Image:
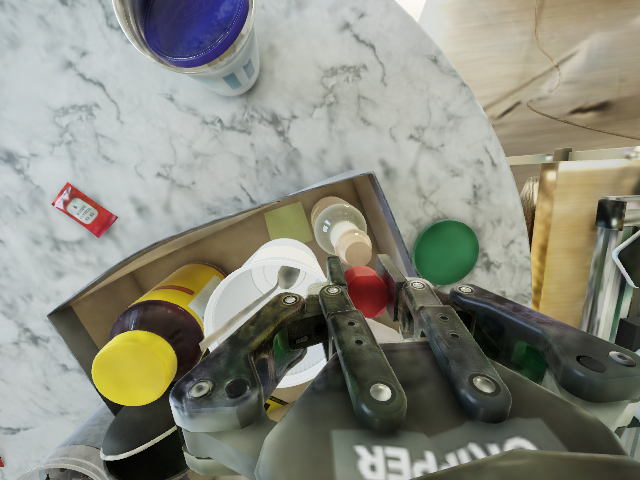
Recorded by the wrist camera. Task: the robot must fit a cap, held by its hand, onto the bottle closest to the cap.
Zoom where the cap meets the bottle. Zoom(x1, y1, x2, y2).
zoom(290, 210, 400, 320)
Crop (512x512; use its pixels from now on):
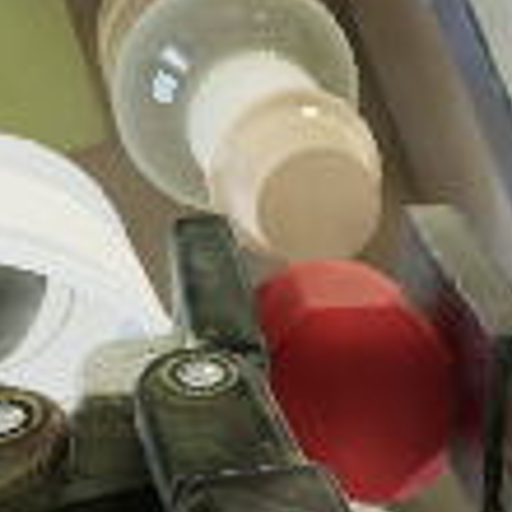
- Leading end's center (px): (324, 353)
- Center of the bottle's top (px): (318, 208)
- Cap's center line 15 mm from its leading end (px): (351, 406)
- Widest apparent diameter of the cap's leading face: 197 px
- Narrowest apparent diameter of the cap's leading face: 182 px
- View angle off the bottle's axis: 19°
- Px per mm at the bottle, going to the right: 7.1
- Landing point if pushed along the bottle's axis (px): (283, 277)
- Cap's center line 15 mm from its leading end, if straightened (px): (352, 404)
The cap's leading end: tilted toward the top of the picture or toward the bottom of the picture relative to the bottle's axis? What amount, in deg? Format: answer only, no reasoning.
Up, 1°
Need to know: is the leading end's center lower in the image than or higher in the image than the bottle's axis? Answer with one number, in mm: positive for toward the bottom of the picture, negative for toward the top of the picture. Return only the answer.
10.0
